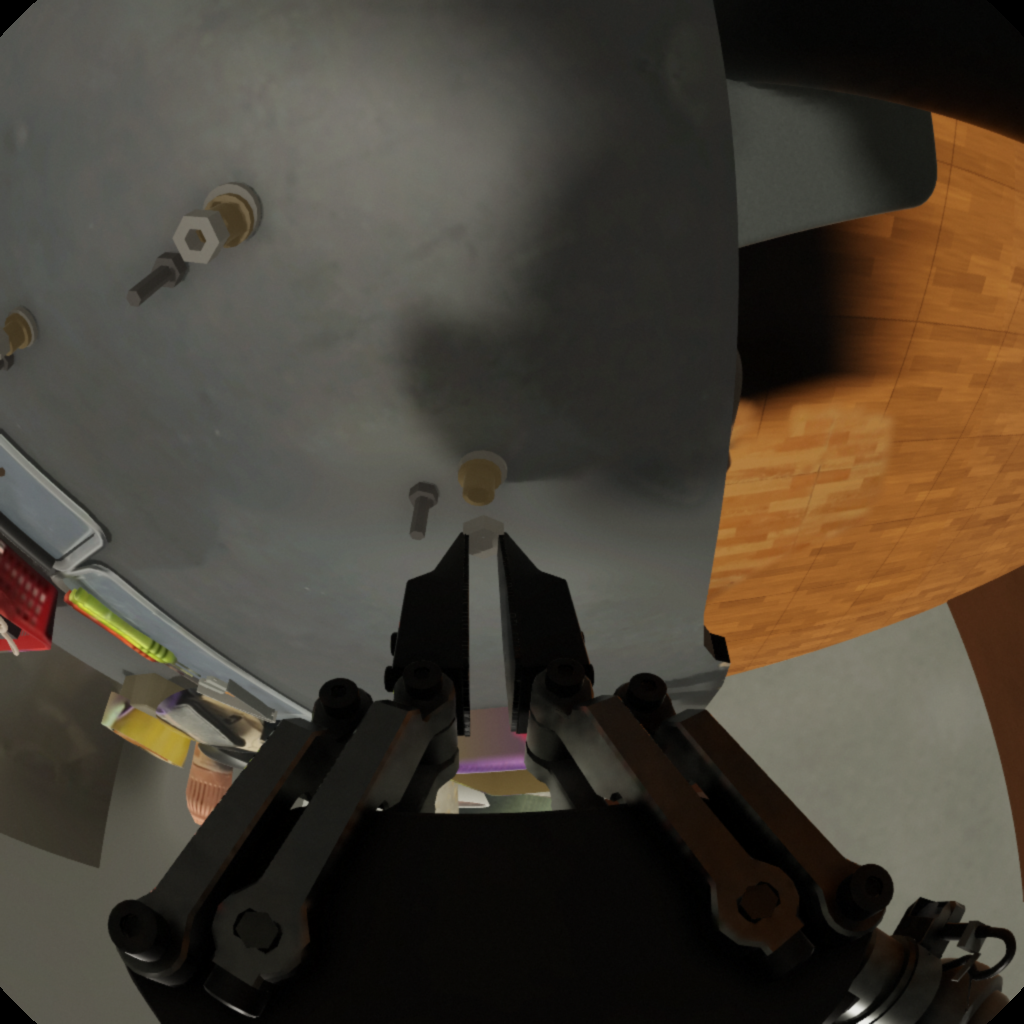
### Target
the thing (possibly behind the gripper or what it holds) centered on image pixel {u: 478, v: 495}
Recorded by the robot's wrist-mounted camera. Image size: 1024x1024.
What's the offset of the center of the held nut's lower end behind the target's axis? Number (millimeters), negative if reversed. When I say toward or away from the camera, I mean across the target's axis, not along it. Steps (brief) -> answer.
Leading end at (483, 530), target at (478, 495)
Gap along the axis ≈ 15.2 mm
Pushed straight on, it lands at (485, 491)
Its miss has a component of 4.0 px toward the viewer
Scale that way ≈ 2.22 px/mm
Offset = 4.0 / 2.22 = 1.8 mm
Final answer: -1.8

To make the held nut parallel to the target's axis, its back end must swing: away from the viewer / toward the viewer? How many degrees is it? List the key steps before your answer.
Leading end at (483, 530)
10 mm back along its center line: (483, 558)
If it were straight, that would be at (481, 559)
The difference has a component of 1.6 px toward the viewer
At about 2.12 px/mm, that's 1.6 / 2.12 = 0.8 mm
Its back end leans asin(0.8 / 10) = 5° that way, so its leading end points away from the viewer
Final answer: 5° away

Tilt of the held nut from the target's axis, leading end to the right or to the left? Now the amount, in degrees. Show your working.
Leading end at (483, 530)
10 mm back along its center line: (483, 558)
If it were straight, that would be at (481, 559)
The difference has a component of 2.0 px to the right
At about 3.7 px/mm, that's 2.0 / 3.7 = 0.5 mm
Its back end leans asin(0.5 / 10) = 3° that way, so its leading end points to the left
Final answer: 3° left

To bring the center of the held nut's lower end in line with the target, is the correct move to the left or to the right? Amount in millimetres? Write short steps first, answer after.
Leading end at (483, 530), target at (478, 495)
Gap along the axis ≈ 15.2 mm
Pushed straight on, it lands at (485, 491)
Its miss has a component of 6.5 px to the right
Scale that way ≈ 3.27 px/mm
Offset = 6.5 / 3.27 = 2.0 mm
Final answer: 2.0 mm left
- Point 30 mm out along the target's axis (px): (473, 577)
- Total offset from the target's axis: 2.7 mm
